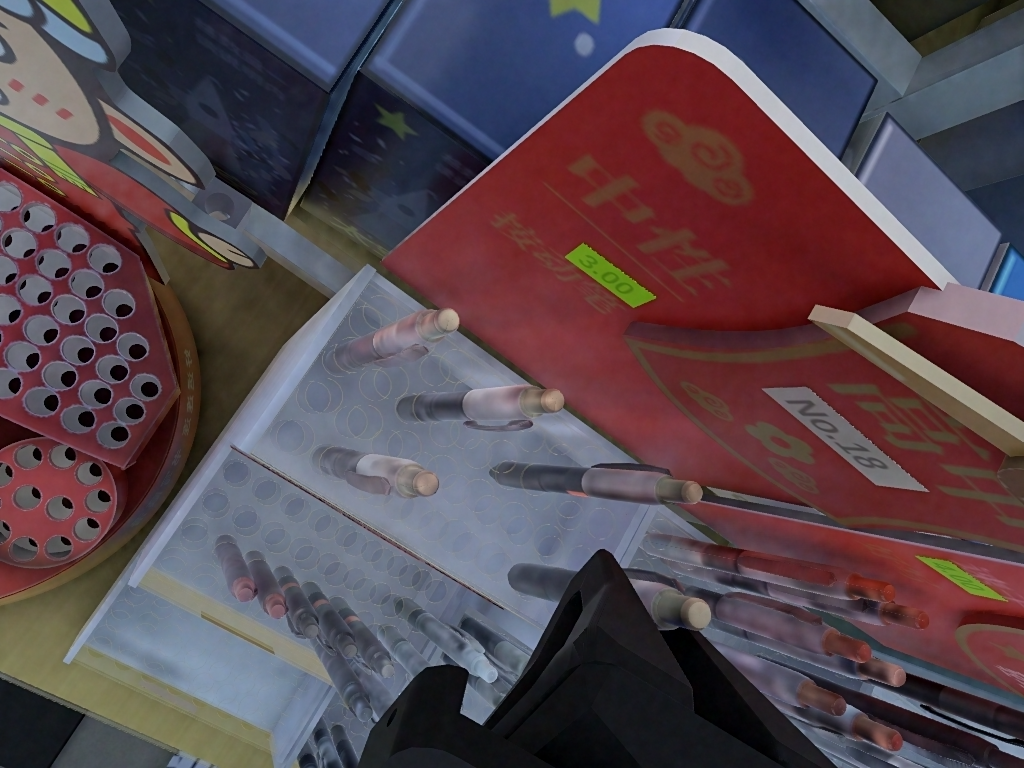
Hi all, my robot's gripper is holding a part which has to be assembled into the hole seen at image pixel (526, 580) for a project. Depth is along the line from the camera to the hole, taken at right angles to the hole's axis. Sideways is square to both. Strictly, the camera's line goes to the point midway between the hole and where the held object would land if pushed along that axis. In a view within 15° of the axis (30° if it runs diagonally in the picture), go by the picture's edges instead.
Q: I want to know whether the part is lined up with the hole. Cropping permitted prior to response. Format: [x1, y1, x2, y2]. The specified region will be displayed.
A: [450, 510, 570, 630]
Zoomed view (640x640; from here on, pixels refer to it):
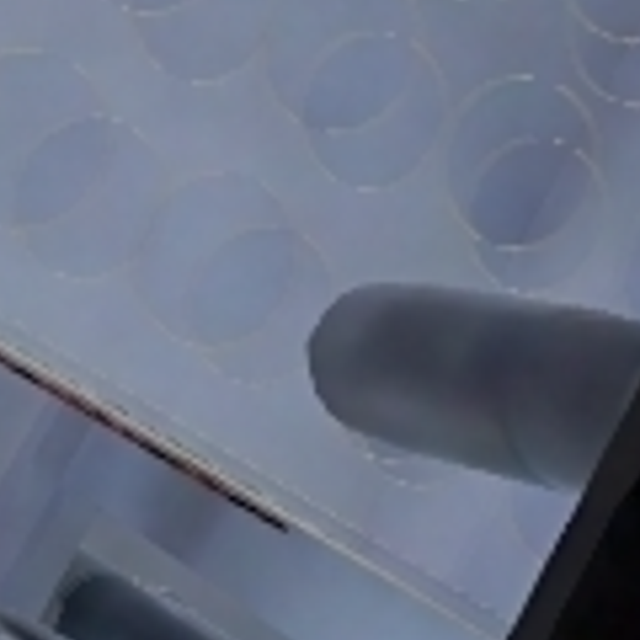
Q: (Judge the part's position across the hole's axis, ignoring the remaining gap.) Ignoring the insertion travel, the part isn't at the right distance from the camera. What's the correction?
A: Move it farther from the camera.
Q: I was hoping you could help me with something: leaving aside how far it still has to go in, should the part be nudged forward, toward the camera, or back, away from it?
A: back
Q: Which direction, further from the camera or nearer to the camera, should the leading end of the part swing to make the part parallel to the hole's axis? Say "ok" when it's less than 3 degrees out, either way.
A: nearer
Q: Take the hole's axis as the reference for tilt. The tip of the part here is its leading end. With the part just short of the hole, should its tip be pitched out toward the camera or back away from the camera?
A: Out toward the camera
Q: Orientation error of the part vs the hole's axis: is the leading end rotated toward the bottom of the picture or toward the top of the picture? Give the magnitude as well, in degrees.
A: down, 4 degrees
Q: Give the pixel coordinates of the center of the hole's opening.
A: [407, 377]
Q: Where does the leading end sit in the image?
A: [329, 348]
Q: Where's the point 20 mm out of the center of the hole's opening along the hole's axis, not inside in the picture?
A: [522, 441]
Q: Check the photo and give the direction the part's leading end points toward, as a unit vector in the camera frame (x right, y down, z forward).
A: [-0.26, 0.19, 0.95]
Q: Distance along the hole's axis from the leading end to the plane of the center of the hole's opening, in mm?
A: 2.2 mm
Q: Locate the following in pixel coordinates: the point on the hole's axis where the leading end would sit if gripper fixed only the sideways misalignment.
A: [419, 384]
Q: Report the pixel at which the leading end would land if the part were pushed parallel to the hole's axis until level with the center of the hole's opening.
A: [318, 341]
